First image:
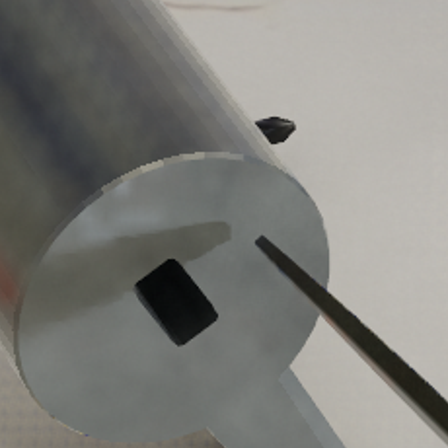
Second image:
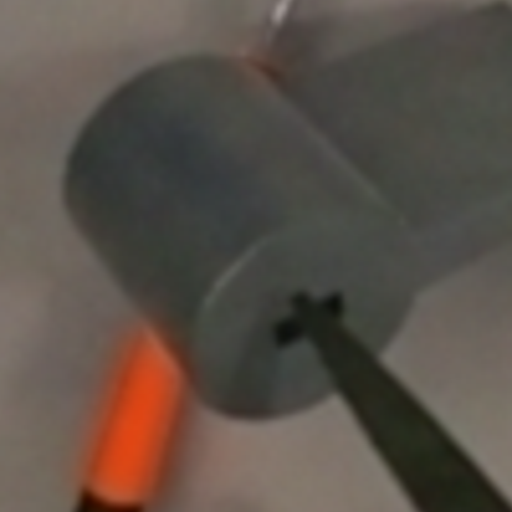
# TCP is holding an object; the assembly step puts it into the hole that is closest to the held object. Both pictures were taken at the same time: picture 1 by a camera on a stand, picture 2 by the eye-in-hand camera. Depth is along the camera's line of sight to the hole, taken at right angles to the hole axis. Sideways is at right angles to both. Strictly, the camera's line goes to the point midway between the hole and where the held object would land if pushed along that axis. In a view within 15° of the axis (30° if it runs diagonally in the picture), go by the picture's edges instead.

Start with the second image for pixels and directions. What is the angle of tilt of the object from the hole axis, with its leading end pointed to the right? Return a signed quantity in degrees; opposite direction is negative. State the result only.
1.7
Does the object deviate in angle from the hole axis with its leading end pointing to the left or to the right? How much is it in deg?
Right, 1.7°
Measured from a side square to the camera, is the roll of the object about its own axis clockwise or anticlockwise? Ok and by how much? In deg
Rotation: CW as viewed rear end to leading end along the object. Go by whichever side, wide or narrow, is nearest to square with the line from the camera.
Hard to tell from this view: somewhere between 47.0° clockwise and 12.0° clockwise. A closer look or another angle would help.
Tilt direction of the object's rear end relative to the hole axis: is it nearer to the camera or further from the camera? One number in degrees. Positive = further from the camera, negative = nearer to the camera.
-6.8
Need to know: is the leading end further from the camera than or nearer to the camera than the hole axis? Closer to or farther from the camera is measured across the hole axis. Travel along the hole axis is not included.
Nearer
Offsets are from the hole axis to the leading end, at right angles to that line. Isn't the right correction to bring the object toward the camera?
No
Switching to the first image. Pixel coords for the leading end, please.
(262, 243)
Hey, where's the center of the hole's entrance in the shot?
(175, 302)
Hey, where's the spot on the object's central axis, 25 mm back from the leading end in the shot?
(390, 368)
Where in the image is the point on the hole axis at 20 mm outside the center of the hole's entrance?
(262, 427)
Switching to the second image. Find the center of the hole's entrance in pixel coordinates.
(309, 320)
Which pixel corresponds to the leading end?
(296, 296)
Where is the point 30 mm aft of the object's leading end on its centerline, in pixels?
(433, 472)
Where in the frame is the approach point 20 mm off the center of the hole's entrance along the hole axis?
(404, 433)
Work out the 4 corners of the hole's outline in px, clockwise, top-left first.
(271, 324), (342, 287), (345, 316), (276, 352)
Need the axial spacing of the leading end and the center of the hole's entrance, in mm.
4.0 mm
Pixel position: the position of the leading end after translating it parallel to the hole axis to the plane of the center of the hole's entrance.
(277, 274)
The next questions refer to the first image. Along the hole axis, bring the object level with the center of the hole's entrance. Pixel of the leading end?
(244, 219)
